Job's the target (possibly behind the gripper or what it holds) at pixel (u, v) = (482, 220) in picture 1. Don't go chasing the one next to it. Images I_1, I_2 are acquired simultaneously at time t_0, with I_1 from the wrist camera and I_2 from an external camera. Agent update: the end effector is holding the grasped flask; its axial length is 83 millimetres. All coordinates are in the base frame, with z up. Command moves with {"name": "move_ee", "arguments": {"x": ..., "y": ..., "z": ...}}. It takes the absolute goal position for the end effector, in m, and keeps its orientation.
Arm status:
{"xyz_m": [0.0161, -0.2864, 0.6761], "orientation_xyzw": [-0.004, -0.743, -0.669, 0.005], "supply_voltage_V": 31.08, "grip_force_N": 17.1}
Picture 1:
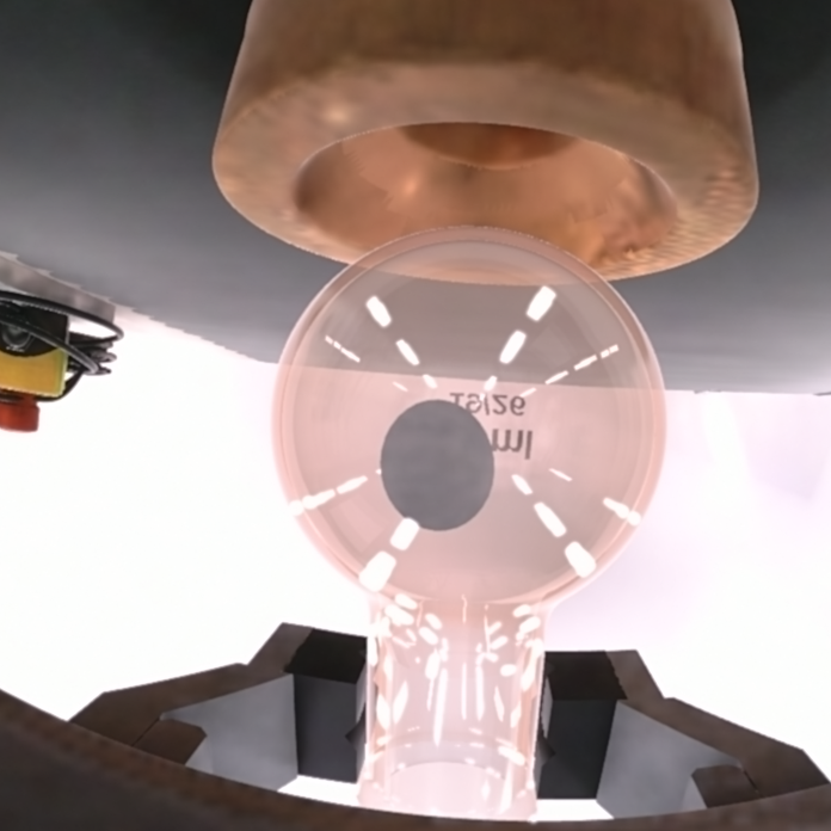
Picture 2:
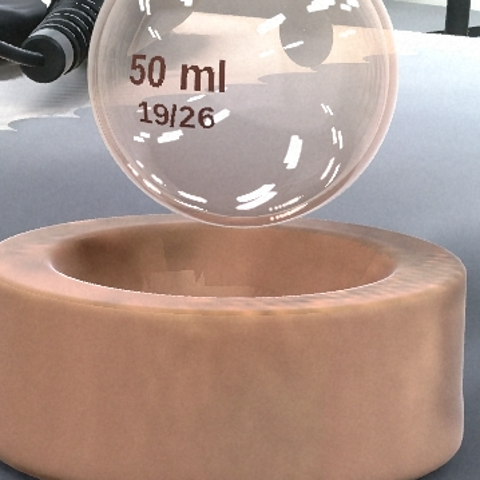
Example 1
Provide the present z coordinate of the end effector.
0.6761 m
